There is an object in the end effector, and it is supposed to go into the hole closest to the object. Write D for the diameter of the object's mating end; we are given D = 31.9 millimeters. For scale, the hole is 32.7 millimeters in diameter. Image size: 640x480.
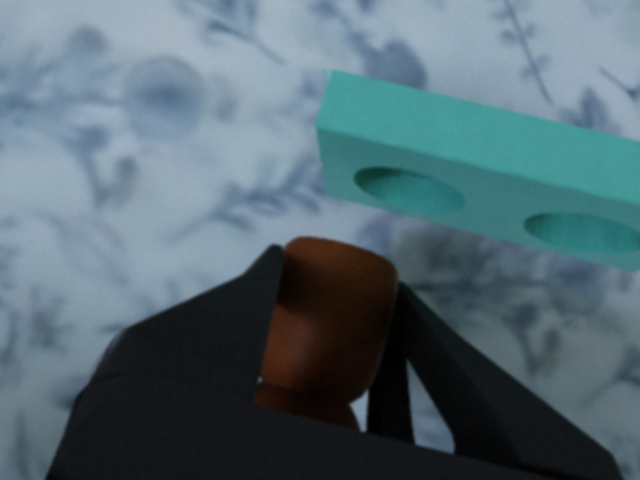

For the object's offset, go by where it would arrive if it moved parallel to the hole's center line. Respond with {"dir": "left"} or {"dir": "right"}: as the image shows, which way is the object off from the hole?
{"dir": "left"}
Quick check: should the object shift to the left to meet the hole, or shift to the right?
It should shift to the right.
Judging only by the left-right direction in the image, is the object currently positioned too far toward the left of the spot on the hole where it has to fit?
Yes
